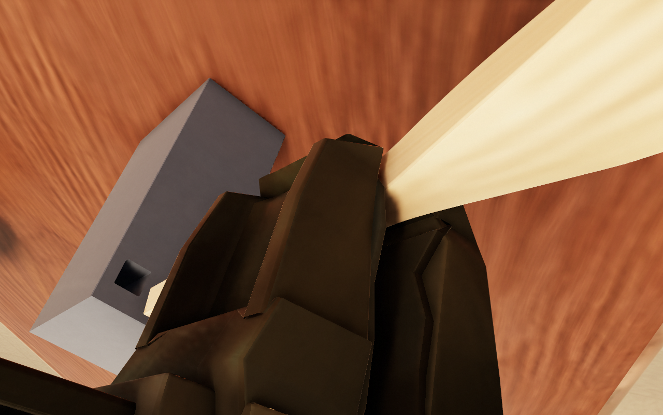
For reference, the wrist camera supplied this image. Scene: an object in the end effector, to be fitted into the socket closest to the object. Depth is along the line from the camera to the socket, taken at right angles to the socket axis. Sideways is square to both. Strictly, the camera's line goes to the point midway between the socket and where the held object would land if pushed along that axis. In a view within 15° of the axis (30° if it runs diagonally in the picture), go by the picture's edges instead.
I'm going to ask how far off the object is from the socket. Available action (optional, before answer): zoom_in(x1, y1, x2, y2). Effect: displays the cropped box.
zoom_in(0, 165, 250, 415)
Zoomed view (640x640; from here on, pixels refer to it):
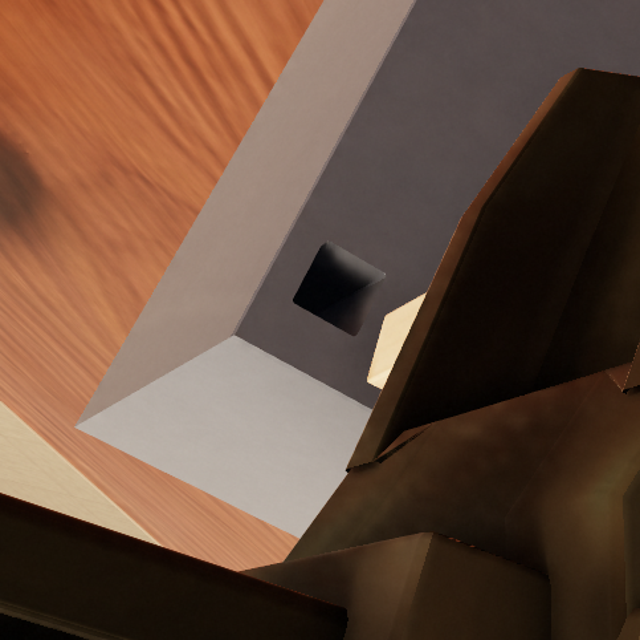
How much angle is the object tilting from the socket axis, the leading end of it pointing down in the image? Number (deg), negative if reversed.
+1
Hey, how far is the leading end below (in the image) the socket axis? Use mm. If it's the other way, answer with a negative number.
+8.4
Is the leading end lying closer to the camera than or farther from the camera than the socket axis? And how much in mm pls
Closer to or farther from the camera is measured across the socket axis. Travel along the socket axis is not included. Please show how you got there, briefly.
Leading end at [409, 362], socket at [340, 287]
Gap along the axis ≈ 26.8 mm
Pushed straight in, it lands at [283, 418]
Its miss has a component of 110.4 px closer to the camera
Scale that way ≈ 10.4 px/mm
Offset = 110.4 / 10.4 = 10.6 mm
Final answer: 10.6 mm closer
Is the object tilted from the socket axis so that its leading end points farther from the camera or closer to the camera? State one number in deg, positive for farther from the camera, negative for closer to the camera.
-2
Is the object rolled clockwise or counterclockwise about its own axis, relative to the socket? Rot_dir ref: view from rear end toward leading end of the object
counterclockwise
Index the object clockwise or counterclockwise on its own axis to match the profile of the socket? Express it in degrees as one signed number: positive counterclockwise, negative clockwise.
-9
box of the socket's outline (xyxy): [291, 238, 387, 337]
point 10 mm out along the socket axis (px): [384, 263]
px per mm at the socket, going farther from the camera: 9.9
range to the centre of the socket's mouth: 16.6 cm
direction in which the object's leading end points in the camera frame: [-0.64, 0.32, 0.70]
